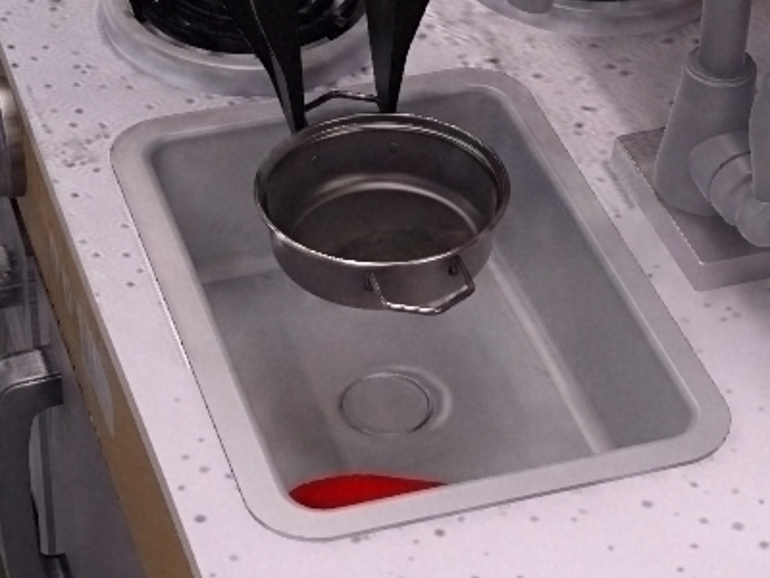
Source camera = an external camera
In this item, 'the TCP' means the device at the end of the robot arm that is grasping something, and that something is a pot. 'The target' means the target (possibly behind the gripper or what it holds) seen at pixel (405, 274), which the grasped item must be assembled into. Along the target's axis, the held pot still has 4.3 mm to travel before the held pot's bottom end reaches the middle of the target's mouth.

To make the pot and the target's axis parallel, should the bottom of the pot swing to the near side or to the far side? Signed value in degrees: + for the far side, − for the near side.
0.1

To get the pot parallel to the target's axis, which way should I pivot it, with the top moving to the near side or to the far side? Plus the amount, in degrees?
near side, 0.1°

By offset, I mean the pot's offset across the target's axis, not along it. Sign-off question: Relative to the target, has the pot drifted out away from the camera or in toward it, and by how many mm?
Out away from the camera, 11.7 mm

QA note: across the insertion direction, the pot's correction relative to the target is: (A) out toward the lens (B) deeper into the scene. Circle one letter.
A
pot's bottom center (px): (382, 247)
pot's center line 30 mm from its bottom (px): (382, 186)
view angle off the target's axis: 51.1°
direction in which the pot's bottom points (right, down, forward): [-0.01, 0.79, 0.62]
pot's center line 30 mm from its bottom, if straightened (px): (383, 186)
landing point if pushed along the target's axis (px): (382, 255)
